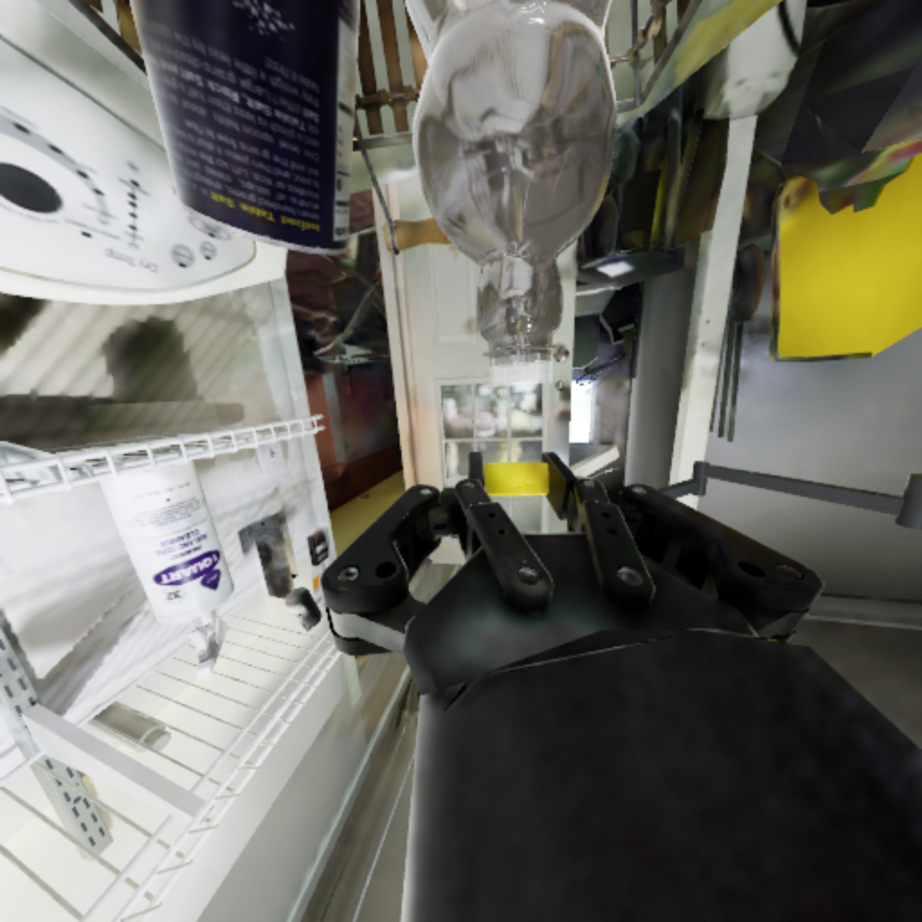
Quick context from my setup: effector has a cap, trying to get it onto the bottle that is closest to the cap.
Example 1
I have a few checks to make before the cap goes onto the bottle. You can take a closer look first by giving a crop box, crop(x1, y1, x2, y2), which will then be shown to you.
crop(410, 330, 600, 520)
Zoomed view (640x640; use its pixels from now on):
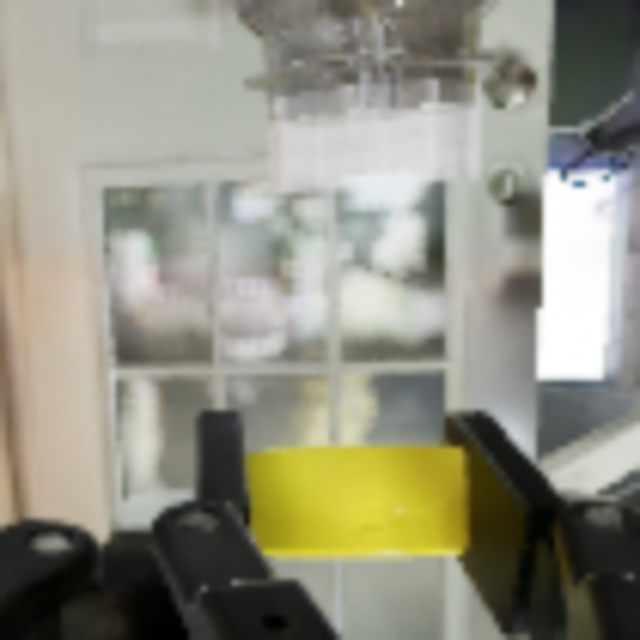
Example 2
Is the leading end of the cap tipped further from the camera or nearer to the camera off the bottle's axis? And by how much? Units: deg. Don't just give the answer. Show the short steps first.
If it were straight, the cap would be seen about 105° from end-on
It's seen about 87° from end-on
Its tail end leans 105 - 87 = 18° nearer to the camera, so its leading end points further from the camera
So: further, 18 deg
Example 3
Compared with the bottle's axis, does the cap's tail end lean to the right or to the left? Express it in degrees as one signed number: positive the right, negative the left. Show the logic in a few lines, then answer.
Leading end at x=353, y=451
10 mm back along its center line: x=354, y=513
If it were straight, that would be at x=354, y=510
The difference has a component of 1.0 px to the right
At about 6.33 px/mm, that's 1.0 / 6.33 = 0.2 mm
Its tail end leans asin(0.2 / 10) = 1° that way, so its leading end points to the left
So: 1
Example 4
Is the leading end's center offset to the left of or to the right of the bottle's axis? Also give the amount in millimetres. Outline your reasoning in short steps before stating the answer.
Leading end at x=353, y=451, bottle at x=371, y=187
Gap along the axis ≈ 41.2 mm
Pushed straight on, it lands at x=348, y=188
Its miss has a component of 22.6 px to the left
Scale that way ≈ 6.99 px/mm
Offset = 22.6 / 6.99 = 3.2 mm
So: left, 3.2 mm
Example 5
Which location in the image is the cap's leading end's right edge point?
x=465, y=448
